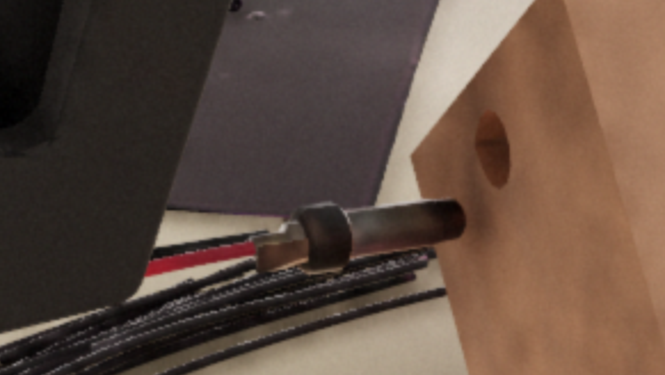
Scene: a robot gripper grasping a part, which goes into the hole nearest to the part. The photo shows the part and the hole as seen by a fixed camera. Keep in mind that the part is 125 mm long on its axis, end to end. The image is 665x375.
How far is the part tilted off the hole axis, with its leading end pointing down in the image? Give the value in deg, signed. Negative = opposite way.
1
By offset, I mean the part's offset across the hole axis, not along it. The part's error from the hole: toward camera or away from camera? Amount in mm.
Away from camera, 6 mm.
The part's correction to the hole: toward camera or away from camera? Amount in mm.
Toward camera, 6 mm.
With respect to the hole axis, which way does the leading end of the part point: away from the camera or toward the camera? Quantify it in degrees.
Away, 6°
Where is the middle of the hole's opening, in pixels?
[491, 148]
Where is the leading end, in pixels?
[459, 217]
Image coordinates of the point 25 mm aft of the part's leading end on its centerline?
[178, 259]
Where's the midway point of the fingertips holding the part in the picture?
[9, 294]
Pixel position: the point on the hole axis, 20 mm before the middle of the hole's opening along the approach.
[257, 183]
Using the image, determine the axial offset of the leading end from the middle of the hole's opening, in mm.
1 mm
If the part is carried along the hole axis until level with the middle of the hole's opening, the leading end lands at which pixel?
[475, 215]
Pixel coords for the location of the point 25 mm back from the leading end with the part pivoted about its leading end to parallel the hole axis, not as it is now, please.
[171, 265]
